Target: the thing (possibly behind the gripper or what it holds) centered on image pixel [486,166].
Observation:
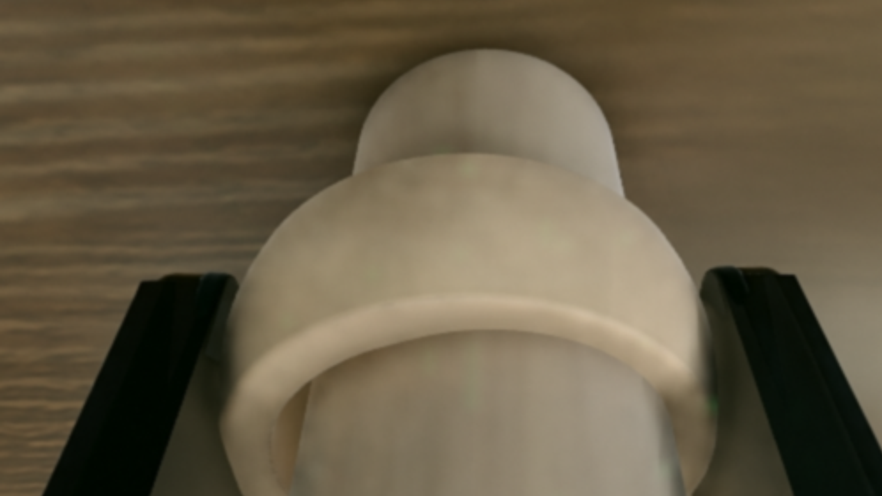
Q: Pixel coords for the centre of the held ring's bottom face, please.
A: (468, 318)
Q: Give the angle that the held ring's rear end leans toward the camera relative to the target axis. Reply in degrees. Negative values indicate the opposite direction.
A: -6
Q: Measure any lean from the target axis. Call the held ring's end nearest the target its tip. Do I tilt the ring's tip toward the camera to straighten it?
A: No.
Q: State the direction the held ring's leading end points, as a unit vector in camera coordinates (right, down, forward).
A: [-0.02, -0.70, 0.71]
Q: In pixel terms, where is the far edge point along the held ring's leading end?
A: (469, 441)
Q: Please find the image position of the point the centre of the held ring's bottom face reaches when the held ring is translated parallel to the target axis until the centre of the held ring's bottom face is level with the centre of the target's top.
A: (471, 169)
